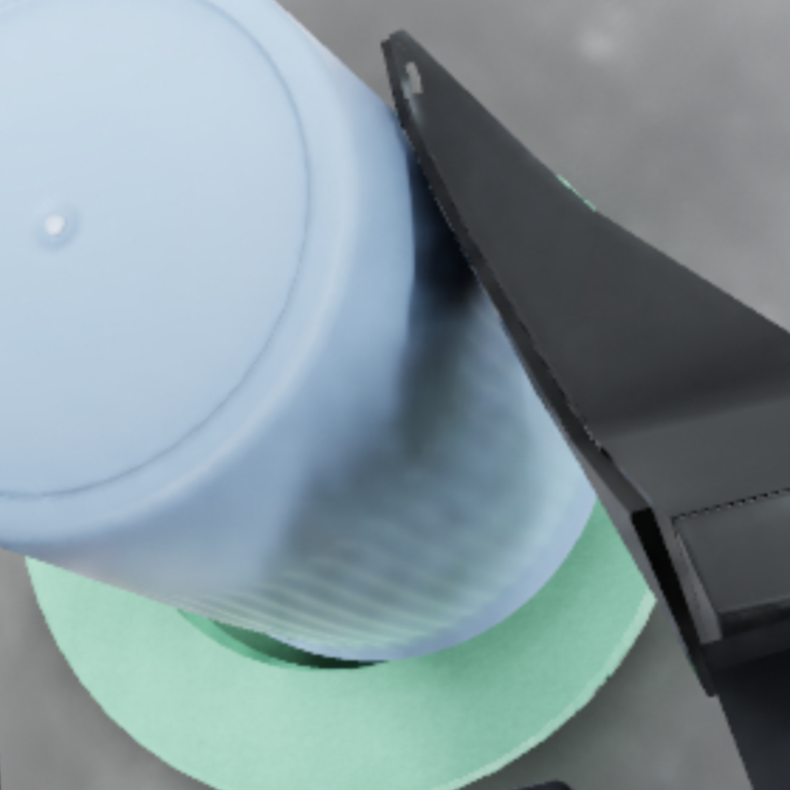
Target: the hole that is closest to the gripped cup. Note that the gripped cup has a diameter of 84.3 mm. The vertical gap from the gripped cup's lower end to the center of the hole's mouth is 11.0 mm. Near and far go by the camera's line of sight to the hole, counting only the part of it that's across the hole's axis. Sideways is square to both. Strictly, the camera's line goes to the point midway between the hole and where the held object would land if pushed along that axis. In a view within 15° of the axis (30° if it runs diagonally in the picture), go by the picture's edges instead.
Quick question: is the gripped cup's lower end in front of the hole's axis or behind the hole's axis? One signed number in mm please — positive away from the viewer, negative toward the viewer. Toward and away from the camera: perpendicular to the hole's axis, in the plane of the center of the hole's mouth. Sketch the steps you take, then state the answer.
Leading end at [370, 414], hole at [319, 432]
Gap along the axis ≈ 11.0 mm
Pushed straight in, it lands at [386, 424]
Its miss has a component of 54.0 px toward the viewer
Scale that way ≈ 4.99 px/mm
Offset = 54.0 / 4.99 = 10.8 mm
Final answer: -10.8
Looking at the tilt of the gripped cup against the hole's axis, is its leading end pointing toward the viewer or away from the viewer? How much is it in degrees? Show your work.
If it were straight, the gripped cup would be seen about 19° from end-on
It's seen about 18° from end-on
Its rear end leans 19 - 18 = 1° toward the viewer, so its leading end points away from the viewer
Final answer: 1° away
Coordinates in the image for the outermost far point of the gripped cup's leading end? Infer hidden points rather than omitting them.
[188, 315]
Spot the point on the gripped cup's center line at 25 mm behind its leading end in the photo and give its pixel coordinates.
[327, 388]
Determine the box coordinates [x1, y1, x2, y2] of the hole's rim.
[117, 217, 549, 670]
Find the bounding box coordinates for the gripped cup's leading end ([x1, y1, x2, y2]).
[156, 192, 610, 659]
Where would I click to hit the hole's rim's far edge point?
[147, 336]
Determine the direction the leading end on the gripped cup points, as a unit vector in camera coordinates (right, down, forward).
[0.30, 0.26, 0.92]
